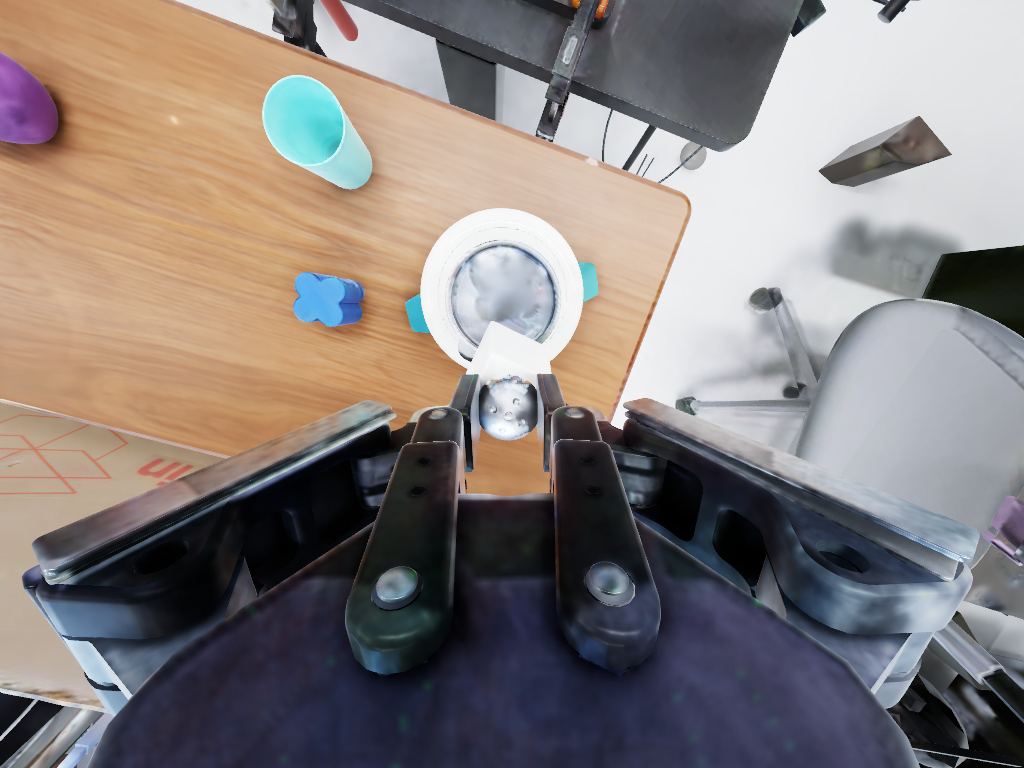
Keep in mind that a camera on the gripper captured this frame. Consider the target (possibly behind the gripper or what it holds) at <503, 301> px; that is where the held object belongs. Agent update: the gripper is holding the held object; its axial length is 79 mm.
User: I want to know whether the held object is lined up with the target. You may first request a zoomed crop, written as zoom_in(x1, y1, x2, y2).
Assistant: zoom_in(310, 110, 690, 490)
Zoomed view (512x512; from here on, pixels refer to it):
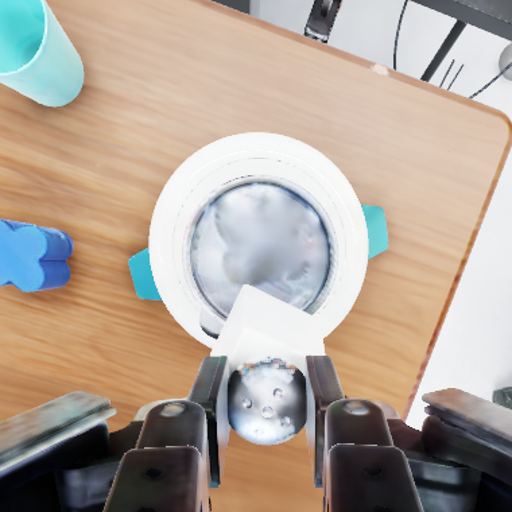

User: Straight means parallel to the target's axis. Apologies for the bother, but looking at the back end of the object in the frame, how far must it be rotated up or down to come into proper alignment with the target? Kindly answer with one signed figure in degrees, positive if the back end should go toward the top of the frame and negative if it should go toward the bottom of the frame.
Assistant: +7°

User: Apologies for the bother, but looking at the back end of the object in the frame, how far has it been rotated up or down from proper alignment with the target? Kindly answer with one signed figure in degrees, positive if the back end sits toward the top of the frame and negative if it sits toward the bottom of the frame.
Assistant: -7°

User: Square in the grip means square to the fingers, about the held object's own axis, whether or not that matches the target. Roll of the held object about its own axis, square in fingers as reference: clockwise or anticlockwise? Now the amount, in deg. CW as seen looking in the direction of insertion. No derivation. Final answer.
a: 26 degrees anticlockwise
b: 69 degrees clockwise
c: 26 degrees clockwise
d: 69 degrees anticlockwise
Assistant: c

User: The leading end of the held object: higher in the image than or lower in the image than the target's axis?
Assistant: lower

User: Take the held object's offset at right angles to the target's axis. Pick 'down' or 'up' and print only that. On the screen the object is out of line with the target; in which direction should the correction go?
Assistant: up

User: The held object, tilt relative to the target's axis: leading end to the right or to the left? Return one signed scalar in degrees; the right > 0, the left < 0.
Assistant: 1

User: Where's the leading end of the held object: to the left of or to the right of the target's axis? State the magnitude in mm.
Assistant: right, 1.4 mm
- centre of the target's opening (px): (260, 258)
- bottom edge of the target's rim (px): (261, 327)
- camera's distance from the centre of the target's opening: 20.2 cm
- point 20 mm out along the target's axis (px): (261, 257)
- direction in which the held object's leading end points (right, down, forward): [-0.02, -0.33, 0.94]

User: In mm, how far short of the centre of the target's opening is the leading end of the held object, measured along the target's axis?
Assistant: Unclear when looking along the axis: about 0 to 17 mm. A look from the side would help.
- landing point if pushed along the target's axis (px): (264, 336)
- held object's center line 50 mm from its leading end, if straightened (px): (269, 362)
